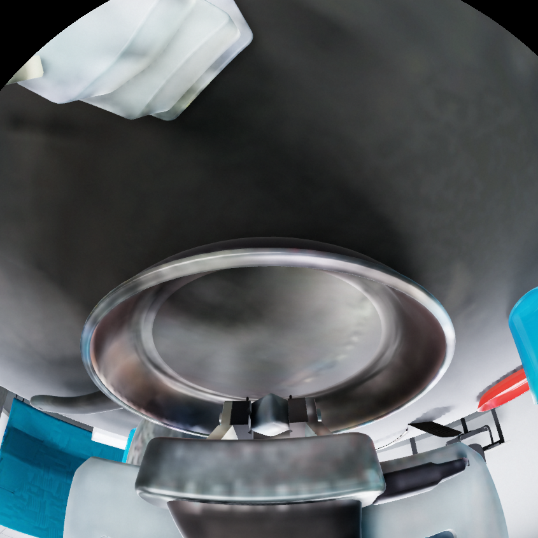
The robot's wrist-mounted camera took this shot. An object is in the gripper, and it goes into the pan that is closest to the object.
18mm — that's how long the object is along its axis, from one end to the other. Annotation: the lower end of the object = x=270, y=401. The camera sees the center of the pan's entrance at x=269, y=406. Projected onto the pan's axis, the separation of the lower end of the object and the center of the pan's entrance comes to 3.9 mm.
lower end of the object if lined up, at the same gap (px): x=269, y=411
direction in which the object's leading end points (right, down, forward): [-0.05, -0.68, 0.73]
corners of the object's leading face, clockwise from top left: x=249, y=402, x=270, y=390, x=291, y=400, x=270, y=411

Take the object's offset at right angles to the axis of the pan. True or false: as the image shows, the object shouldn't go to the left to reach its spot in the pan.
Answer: False

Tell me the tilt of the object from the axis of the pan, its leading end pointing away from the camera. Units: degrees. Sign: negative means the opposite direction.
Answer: +9

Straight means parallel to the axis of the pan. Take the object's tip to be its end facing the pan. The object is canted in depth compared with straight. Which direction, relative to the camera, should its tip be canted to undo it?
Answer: Toward the camera
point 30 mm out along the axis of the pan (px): x=270, y=451
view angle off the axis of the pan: 70°
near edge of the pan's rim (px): x=265, y=265
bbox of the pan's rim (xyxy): [89, 267, 446, 441]
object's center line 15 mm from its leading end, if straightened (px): x=271, y=426
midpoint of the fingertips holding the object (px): x=269, y=405
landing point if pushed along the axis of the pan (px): x=270, y=395
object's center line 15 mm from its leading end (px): x=271, y=424

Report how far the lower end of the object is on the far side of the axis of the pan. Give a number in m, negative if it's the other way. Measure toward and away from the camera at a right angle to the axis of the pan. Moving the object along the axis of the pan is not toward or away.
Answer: -0.0191

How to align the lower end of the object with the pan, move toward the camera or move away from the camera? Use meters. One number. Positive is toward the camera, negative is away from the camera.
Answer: -0.0191
